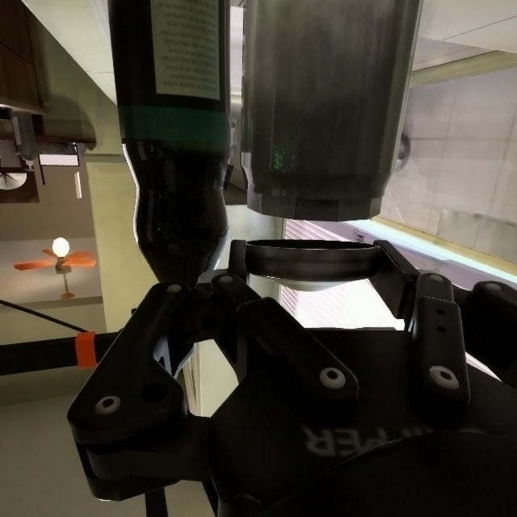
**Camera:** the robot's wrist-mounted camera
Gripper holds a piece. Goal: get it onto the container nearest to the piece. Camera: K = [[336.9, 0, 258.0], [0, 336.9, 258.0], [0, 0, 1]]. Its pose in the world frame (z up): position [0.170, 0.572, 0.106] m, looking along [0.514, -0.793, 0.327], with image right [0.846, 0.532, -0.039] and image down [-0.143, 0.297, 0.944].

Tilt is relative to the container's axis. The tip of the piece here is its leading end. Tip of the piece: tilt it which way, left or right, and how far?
3° to the right

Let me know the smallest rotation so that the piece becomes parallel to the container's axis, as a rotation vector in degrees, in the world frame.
[11, 6, 0]

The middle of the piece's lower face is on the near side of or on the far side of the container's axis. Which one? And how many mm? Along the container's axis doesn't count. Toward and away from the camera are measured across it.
Can't tell exactly from this view: probably between 3.0 mm to the near side and 8.0 mm to the far side. I'd look again from closer, or from another side.

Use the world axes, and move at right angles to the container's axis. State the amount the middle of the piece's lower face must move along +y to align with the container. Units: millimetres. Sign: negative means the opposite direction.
1.6

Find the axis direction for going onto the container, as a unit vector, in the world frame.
[0.00, 0.00, -1.00]

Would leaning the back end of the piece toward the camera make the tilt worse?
Yes

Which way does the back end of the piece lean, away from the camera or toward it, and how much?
Toward the camera, 12 degrees.

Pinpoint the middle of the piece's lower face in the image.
x=308, y=243

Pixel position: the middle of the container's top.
x=311, y=208

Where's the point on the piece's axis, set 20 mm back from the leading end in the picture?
x=307, y=282

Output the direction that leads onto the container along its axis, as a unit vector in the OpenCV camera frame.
[0.04, -0.94, -0.33]

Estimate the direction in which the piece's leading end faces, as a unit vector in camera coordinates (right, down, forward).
[0.02, -0.99, -0.12]

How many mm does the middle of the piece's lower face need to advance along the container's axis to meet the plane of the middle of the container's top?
18.0 mm

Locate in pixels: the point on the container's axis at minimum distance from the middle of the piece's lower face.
x=307, y=244

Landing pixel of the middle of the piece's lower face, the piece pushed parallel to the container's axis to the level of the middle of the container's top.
x=312, y=207
